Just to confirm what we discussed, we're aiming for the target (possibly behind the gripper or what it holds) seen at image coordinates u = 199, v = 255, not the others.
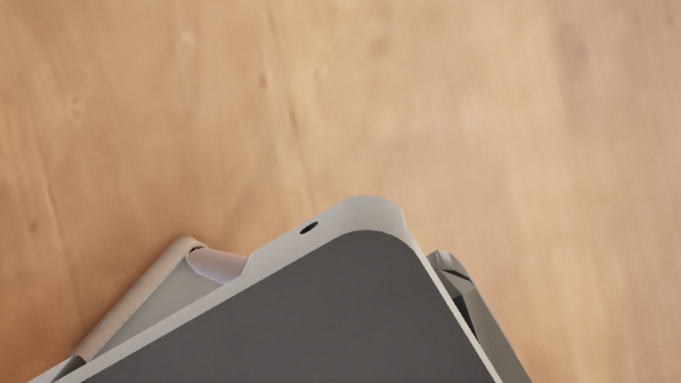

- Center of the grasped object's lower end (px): (198, 259)
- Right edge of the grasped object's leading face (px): (208, 258)
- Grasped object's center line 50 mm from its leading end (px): (217, 265)
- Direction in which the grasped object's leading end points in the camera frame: [-0.41, 0.03, 0.91]

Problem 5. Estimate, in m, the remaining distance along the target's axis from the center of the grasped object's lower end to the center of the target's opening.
Hard to tell from nearly end-on: about 0.0000 to 0.0420 m. A side view would settle it.
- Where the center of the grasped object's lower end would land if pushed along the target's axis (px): (193, 256)
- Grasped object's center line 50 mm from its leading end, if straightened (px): (213, 267)

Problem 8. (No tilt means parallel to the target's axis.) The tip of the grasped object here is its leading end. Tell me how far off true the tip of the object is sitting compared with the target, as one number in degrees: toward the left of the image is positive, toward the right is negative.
2°

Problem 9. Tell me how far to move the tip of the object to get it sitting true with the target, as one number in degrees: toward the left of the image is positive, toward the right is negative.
-2°

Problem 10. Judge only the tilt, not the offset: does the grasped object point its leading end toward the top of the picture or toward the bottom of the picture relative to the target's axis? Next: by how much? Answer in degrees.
Down, 1°
